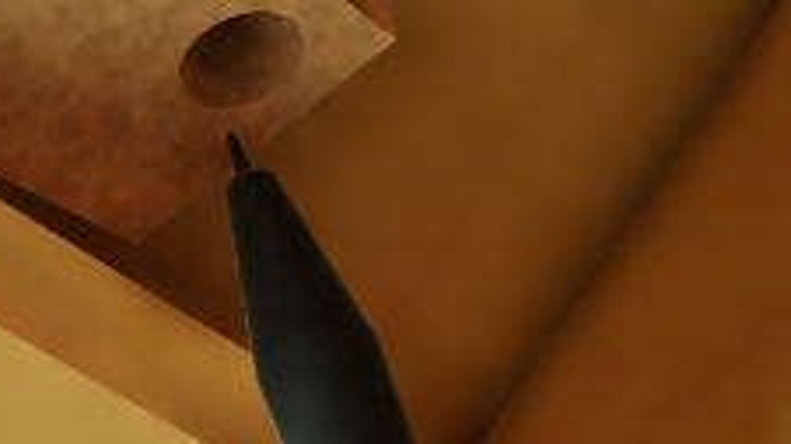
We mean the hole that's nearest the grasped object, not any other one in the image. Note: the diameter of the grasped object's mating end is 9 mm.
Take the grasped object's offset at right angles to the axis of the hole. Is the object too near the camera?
No
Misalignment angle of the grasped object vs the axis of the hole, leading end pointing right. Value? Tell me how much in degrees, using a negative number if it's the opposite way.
0
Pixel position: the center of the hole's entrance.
(241, 60)
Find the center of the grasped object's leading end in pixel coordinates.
(229, 133)
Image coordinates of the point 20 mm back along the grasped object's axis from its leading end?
(318, 355)
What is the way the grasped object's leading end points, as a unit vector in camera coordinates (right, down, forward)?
[-0.31, -0.87, 0.38]
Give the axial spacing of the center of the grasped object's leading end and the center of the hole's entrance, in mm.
3.8 mm
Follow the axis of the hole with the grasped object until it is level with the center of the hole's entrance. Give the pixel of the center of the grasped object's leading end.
(214, 94)
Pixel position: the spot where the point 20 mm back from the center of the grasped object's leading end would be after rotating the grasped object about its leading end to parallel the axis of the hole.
(316, 354)
